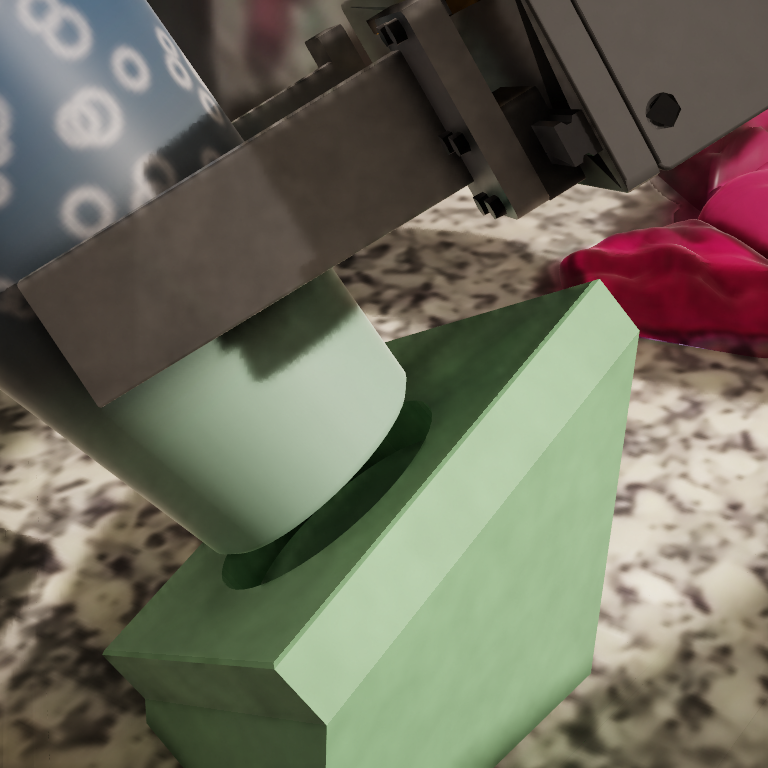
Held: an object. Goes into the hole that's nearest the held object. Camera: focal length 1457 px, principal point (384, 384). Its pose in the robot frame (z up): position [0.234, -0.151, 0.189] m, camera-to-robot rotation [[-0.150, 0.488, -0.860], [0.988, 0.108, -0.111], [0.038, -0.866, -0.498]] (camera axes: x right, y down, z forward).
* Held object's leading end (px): (313, 463)
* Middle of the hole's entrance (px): (325, 491)
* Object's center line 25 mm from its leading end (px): (232, 379)
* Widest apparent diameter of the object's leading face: 256 px
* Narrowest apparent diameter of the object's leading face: 72 px
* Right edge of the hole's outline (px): (426, 403)
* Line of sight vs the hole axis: 73°
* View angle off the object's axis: 74°
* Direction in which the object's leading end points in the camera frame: [0.65, 0.71, 0.28]
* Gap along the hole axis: 0.0071 m
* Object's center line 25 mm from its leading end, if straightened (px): (236, 375)
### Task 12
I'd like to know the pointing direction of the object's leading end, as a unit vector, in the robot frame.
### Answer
[0.01, 0.69, -0.72]
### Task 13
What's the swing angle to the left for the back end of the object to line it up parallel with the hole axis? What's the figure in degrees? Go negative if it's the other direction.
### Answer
-3
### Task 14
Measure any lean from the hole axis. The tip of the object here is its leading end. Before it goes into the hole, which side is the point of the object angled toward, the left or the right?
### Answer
It's angled toward the right.
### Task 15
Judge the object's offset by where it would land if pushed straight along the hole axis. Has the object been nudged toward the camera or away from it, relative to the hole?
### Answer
Toward it
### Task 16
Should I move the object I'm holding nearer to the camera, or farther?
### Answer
I should move it farther.
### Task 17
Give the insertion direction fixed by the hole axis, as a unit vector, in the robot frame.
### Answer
[0.04, 0.66, -0.75]
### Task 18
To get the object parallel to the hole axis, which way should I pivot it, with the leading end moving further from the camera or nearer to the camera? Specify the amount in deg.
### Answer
0°
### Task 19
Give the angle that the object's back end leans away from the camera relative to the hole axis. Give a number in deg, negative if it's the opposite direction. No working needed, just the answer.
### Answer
0
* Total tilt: 3°
